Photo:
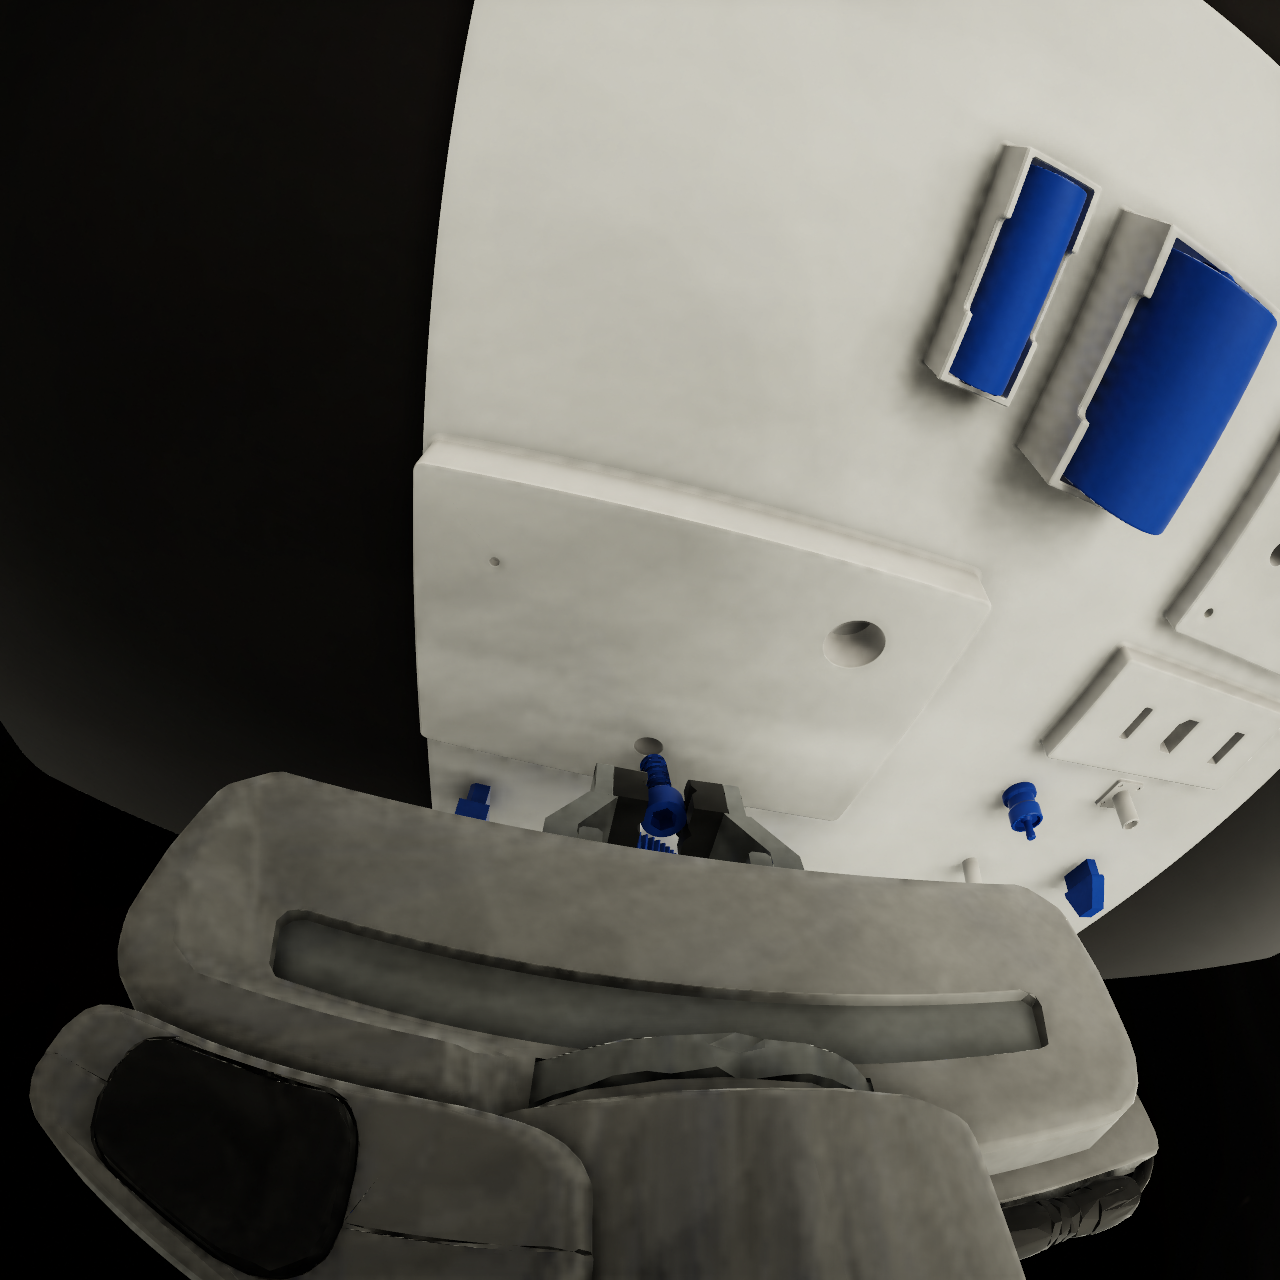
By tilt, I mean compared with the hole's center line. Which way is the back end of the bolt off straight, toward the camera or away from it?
Toward the camera, by 20.7°.

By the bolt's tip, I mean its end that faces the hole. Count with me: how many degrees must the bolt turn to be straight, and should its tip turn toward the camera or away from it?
20.7 degrees, toward the camera.

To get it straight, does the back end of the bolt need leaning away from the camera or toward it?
Away from the camera

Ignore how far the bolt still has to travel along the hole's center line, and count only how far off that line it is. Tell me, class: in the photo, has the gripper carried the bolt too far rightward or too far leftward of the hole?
It has carried it too far rightward.

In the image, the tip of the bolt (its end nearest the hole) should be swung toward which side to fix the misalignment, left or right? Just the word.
right
